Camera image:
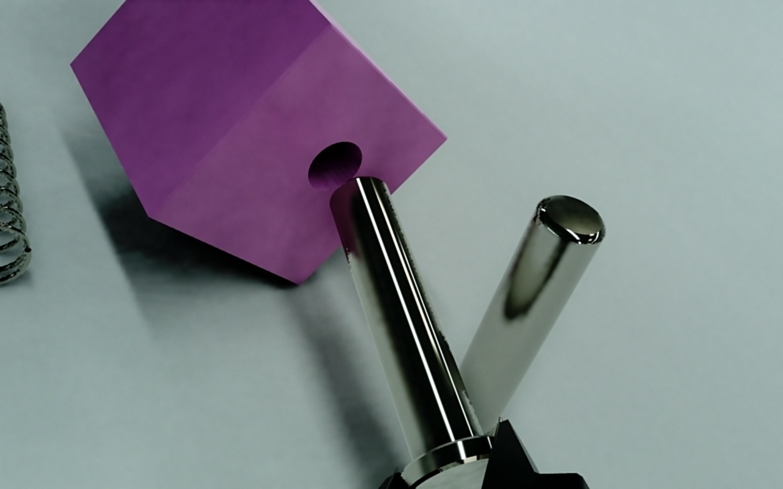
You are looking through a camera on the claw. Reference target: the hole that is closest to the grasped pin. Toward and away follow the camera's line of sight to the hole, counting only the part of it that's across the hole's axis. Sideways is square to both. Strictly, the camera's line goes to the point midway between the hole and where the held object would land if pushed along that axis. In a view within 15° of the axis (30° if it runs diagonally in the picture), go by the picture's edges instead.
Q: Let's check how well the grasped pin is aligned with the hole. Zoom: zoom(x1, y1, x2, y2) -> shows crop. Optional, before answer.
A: zoom(130, 40, 490, 400)
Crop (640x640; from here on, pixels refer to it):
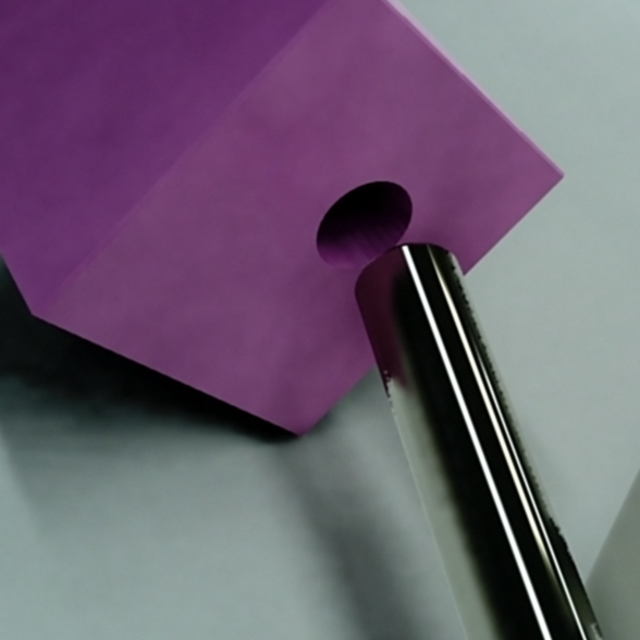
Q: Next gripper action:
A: Swing the grasped pin's rear end 14° right, pivoting on its leading end. Shift the grasped pin 2 mm away from the camera. Then guide it straight in.
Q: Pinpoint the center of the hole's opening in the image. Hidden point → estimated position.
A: (365,225)
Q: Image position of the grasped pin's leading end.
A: (404,273)
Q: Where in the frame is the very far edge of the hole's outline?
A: (386,253)
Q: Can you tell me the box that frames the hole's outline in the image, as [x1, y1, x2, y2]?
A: [316, 181, 412, 268]
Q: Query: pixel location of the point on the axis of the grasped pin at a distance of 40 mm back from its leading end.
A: (518,595)
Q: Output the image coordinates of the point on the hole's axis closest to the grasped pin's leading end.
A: (411,285)
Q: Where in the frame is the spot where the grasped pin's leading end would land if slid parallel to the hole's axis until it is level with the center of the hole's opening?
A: (357,213)
